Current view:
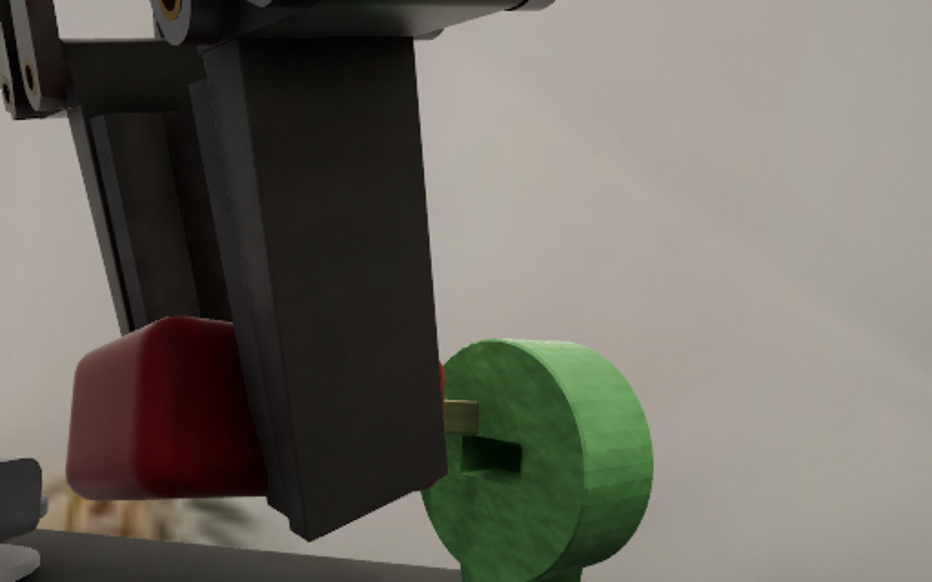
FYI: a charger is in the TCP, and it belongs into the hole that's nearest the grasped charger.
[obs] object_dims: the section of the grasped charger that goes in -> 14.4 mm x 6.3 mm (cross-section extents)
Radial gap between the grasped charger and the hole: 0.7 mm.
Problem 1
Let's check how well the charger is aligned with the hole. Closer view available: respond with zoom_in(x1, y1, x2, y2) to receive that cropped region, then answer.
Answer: zoom_in(280, 182, 680, 582)
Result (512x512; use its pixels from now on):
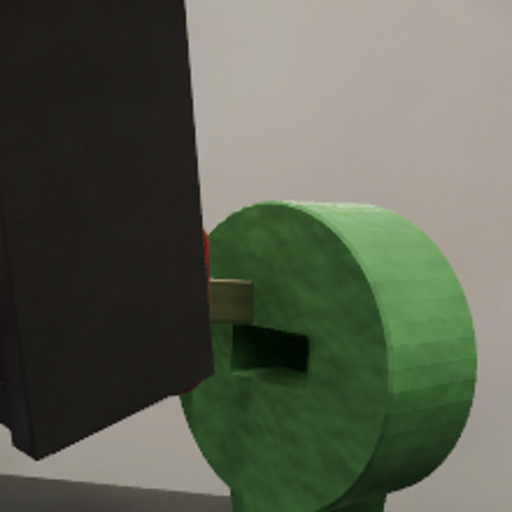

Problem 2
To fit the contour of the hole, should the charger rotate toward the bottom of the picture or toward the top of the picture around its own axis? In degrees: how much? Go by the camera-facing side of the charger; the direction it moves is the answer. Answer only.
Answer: down, 10°

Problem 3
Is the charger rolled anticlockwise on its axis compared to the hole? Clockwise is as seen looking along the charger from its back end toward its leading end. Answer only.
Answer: yes

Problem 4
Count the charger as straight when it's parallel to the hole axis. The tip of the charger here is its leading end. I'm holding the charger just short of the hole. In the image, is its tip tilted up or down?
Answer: Down

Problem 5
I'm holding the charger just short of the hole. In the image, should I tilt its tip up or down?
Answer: Up

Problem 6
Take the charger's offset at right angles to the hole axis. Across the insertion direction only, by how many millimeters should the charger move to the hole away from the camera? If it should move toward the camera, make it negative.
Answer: -6.9 mm

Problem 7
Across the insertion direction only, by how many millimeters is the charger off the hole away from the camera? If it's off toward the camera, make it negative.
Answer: +6.9 mm
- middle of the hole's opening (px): (268, 355)
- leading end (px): (222, 305)
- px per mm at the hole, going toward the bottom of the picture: 7.1
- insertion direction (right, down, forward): [0.73, 0.07, 0.68]
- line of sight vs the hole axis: 46°
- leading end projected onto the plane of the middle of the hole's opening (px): (231, 304)
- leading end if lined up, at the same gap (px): (259, 356)
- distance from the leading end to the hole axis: 10.4 mm
